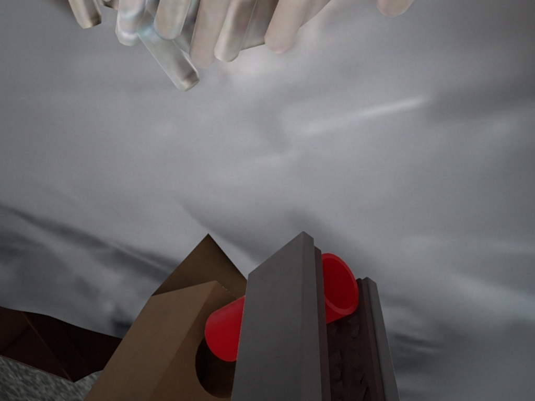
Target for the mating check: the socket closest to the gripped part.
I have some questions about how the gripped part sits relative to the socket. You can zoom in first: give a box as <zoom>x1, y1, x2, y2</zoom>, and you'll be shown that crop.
<zoom>140, 121, 420, 401</zoom>
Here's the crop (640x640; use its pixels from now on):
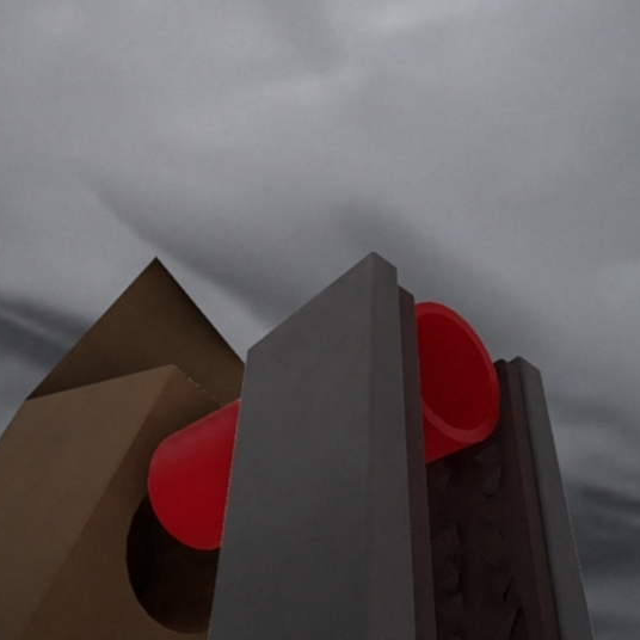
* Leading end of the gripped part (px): (192, 491)
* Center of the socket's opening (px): (194, 551)
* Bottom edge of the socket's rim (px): (197, 633)
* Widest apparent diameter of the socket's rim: 163 px
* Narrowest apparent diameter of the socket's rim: 131 px
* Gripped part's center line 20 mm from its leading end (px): (297, 442)
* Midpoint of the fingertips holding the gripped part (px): (394, 366)
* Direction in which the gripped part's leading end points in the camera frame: [-0.65, 0.44, 0.62]
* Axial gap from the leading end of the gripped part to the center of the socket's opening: 4.6 mm
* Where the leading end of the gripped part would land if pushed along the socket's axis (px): (173, 493)
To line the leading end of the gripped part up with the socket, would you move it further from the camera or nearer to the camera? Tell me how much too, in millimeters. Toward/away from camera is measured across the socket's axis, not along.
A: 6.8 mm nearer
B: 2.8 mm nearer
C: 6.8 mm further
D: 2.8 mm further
D
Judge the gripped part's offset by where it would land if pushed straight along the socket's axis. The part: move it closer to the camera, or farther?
Farther
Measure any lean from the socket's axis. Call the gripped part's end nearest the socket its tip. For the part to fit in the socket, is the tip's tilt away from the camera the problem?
No
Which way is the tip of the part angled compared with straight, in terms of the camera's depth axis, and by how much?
Toward the camera, 6°
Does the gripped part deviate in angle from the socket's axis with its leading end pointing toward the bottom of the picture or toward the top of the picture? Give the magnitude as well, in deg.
Down, 13 degrees
